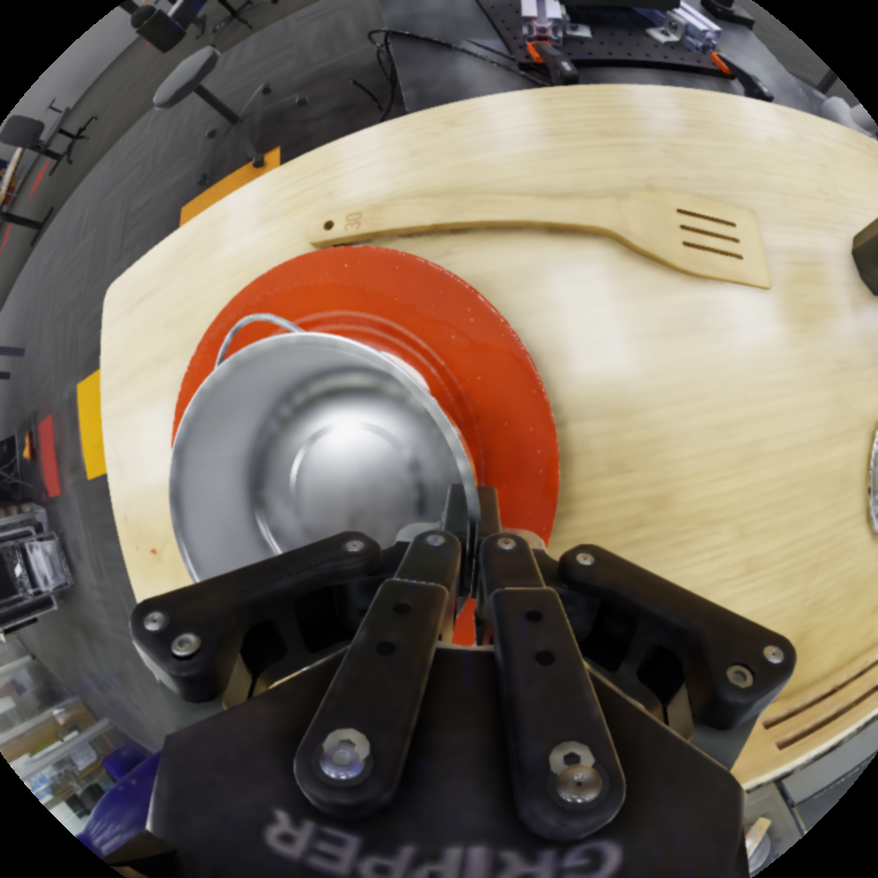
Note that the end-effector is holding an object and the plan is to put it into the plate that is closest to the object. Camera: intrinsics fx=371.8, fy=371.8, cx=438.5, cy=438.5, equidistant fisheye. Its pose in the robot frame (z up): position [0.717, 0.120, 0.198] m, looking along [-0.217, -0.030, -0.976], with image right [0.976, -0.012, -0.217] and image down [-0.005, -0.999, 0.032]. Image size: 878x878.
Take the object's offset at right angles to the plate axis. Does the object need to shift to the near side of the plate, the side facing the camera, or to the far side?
far

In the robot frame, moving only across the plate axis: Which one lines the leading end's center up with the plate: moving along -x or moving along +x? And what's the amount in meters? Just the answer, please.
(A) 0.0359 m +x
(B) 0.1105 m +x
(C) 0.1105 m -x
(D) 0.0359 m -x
D

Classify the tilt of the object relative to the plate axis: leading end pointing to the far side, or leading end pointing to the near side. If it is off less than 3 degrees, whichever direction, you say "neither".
Far side

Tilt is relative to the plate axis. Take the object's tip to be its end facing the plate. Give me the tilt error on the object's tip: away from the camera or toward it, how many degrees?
Away from the camera, 4°

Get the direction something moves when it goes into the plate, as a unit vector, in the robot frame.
[0.00, 0.00, -1.00]

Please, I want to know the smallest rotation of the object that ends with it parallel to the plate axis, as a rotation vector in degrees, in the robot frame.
[0, -4, 0]

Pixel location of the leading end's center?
[352, 493]

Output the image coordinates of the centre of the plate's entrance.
[311, 471]

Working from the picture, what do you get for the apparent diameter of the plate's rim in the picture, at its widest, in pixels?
420

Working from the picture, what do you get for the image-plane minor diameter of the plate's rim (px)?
372

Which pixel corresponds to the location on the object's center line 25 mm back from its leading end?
[328, 504]

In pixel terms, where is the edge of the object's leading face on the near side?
[465, 462]

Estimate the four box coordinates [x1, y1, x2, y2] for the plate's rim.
[174, 251, 548, 668]

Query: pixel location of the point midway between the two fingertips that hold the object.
[471, 507]

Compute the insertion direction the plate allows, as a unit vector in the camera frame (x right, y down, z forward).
[0.22, -0.03, 0.98]

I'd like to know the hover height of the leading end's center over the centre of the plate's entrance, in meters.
0.0227

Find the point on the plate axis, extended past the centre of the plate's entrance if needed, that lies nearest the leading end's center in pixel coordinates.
[287, 476]

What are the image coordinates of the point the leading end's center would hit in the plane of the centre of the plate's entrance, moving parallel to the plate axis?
[371, 486]

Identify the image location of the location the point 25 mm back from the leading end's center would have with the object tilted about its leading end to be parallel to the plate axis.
[325, 504]
